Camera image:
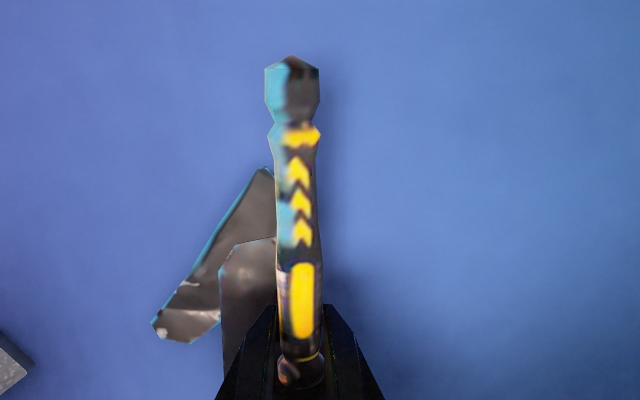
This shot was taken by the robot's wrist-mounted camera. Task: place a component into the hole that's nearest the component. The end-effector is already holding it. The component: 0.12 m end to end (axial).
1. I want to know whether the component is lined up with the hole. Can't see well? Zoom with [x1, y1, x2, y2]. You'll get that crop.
[200, 180, 420, 400]
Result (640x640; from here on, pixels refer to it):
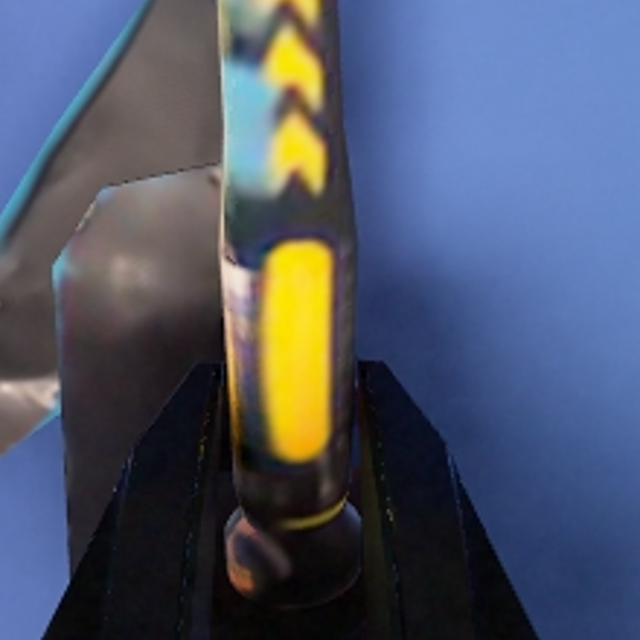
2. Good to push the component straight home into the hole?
No. Tilt the component's back end 2 degrees to the near side, pivoting on its leading end. Shift the component 2.8 mm to the near side. Then push it straight in.
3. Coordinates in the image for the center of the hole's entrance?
[295, 589]
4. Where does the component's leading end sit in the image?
[294, 565]
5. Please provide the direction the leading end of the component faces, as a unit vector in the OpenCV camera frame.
[0.00, 0.91, 0.42]
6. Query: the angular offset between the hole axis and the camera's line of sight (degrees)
36
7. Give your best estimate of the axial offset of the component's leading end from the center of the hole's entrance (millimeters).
1.2
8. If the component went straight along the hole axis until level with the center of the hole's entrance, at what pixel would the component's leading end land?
[294, 571]
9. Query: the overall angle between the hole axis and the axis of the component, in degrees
2
